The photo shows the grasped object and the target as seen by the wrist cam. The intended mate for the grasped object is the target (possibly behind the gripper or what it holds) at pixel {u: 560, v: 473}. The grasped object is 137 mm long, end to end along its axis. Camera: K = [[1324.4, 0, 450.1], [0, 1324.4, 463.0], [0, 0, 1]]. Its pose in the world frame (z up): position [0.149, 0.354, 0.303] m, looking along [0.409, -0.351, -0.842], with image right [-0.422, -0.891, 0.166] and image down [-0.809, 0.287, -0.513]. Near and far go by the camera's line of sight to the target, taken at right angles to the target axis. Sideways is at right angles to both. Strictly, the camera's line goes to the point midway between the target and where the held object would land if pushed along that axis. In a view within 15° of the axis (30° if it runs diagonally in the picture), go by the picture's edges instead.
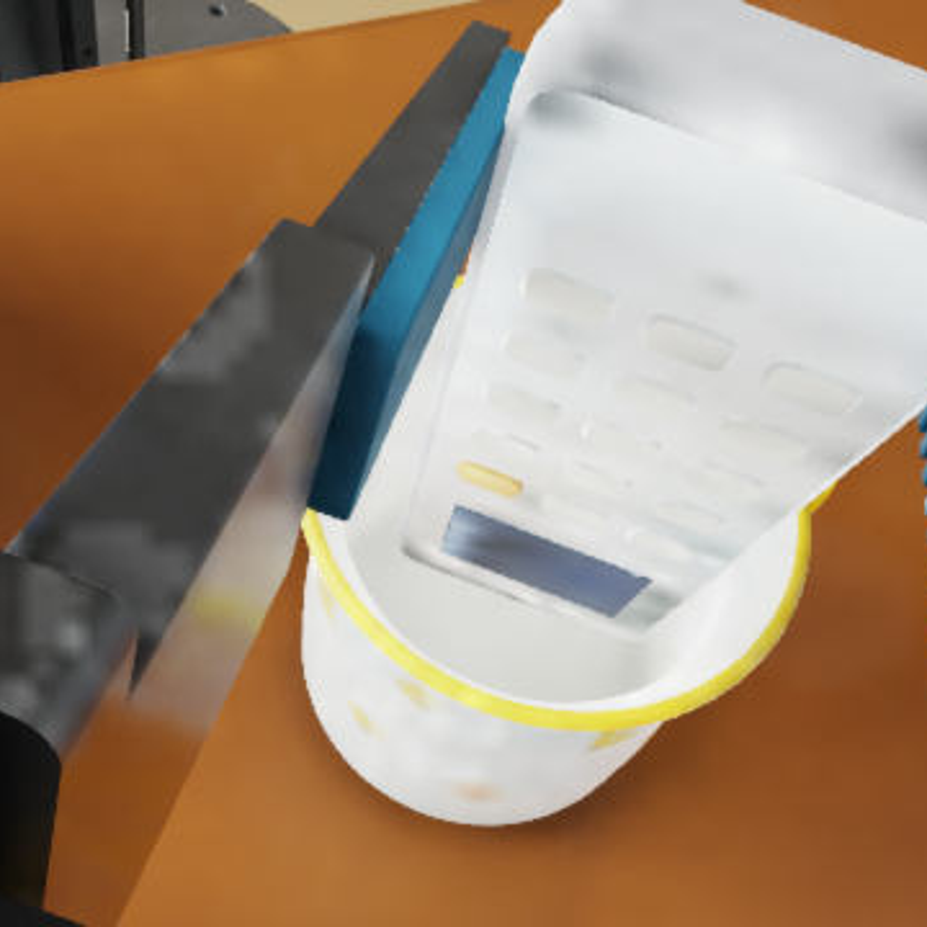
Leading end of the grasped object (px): (524, 571)
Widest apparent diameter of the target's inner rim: 499 px
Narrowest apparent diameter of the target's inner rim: 415 px
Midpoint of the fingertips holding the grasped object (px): (738, 215)
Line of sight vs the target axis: 34°
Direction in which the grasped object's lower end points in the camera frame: [-0.11, 0.33, 0.94]
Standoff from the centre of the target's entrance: 17.2 mm
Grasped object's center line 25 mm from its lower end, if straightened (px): (559, 499)
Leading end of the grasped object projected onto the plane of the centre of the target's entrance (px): (504, 613)
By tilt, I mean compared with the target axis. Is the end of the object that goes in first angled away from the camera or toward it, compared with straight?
away
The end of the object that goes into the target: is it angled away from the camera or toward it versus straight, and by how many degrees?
Away from the camera, 12°
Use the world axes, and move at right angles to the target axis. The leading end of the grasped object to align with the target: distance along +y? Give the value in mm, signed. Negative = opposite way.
-23.8
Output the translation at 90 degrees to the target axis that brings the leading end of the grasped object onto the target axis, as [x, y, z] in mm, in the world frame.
[22.7, -23.8, 0.0]
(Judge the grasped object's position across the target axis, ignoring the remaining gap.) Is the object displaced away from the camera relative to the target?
No
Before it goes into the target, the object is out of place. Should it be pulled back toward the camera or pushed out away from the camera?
Pushed out
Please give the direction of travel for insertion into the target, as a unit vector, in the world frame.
[0.00, 0.00, -1.00]
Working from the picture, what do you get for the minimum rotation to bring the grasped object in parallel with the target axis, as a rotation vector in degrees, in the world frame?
[8, 10, 0]
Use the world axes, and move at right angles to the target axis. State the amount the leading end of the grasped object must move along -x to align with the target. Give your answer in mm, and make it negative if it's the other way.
-22.7
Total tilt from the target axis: 13°
